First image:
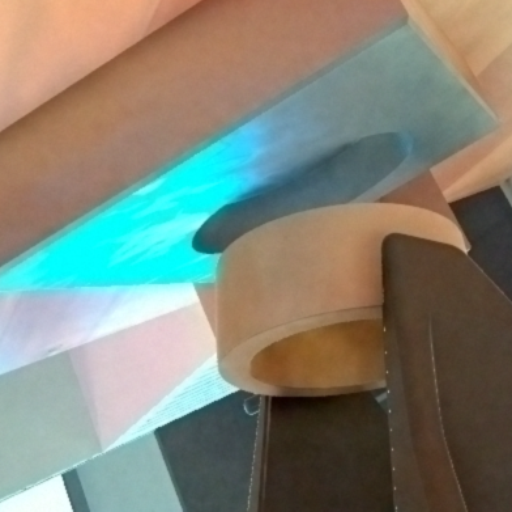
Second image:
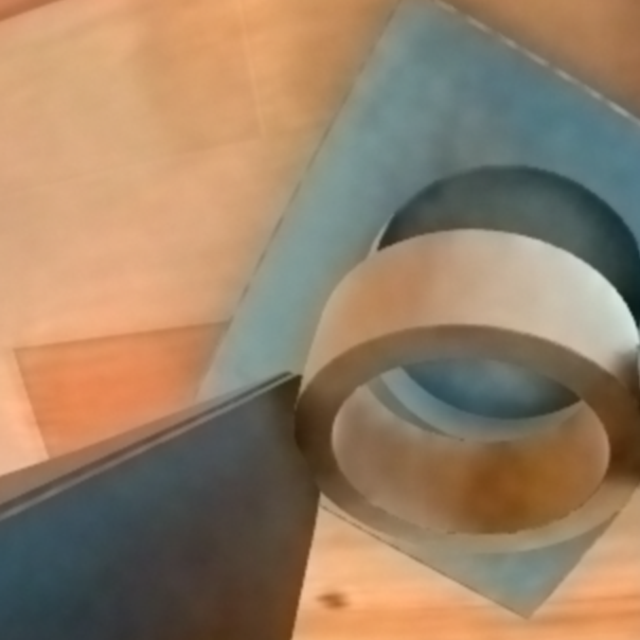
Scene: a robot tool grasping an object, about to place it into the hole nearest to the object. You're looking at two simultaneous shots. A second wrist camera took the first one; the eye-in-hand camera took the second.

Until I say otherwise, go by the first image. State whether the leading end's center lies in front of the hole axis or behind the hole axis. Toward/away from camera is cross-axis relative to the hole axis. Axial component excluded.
in front
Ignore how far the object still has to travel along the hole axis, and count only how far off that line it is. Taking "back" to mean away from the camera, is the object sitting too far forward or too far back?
too far forward
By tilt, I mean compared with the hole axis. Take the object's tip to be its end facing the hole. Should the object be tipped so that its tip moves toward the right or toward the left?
Its tip should move toward the left.
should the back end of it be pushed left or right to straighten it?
right
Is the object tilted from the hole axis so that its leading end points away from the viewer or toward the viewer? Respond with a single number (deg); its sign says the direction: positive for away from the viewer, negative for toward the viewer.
16
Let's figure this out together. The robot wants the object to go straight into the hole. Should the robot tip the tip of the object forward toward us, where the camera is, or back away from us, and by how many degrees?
Forward toward us, 16 degrees.
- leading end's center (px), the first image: [341, 262]
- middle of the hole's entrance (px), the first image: [306, 195]
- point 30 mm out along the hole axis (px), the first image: [386, 362]
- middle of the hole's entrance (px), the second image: [505, 313]
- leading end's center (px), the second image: [477, 361]
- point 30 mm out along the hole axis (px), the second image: [494, 404]
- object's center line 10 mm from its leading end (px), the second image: [472, 423]
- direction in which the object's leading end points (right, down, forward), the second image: [0.13, -0.70, 0.70]
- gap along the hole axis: 13.2 mm
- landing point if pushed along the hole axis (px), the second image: [484, 326]
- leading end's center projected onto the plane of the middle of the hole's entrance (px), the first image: [306, 189]
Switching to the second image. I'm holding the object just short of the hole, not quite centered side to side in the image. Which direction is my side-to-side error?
Leftward.
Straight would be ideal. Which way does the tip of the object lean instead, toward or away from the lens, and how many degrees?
Toward the lens, 23°
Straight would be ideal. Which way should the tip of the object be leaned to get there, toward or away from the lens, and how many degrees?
Away from the lens, 23°
